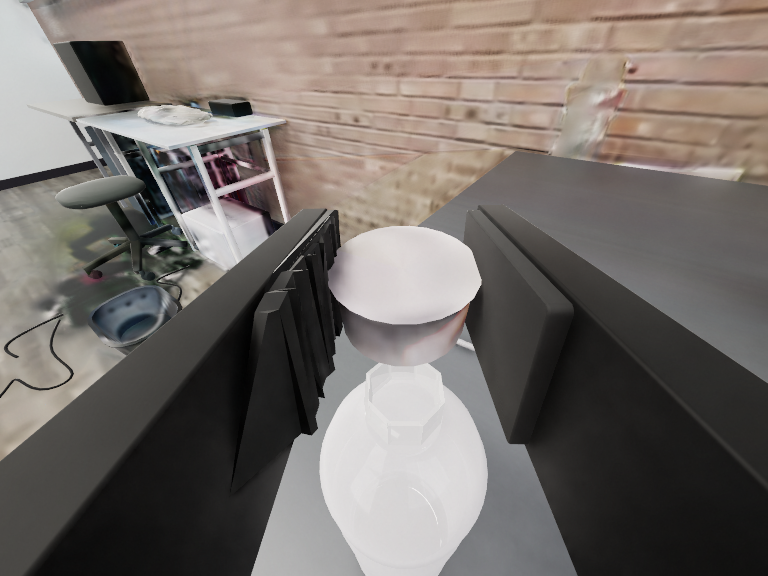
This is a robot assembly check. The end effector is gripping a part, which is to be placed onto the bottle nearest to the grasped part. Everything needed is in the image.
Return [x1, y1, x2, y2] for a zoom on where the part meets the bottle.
[260, 230, 530, 500]
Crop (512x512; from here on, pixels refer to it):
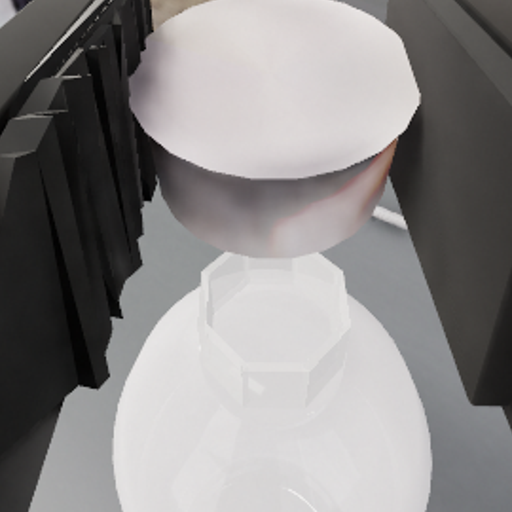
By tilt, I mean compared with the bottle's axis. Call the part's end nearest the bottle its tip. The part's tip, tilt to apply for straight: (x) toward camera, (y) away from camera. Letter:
x
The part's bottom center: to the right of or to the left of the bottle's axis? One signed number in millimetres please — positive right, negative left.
-1
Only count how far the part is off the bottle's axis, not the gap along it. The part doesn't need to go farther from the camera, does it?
No, it doesn't.
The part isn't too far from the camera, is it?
Yes, it is.
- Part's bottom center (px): (270, 160)
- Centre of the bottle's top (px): (272, 297)
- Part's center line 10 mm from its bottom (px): (270, 108)
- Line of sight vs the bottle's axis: 31 degrees
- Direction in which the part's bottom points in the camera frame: [0.04, 0.73, 0.68]
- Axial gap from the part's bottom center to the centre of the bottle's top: 28 mm
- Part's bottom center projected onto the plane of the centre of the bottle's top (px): (268, 276)
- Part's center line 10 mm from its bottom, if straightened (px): (271, 105)
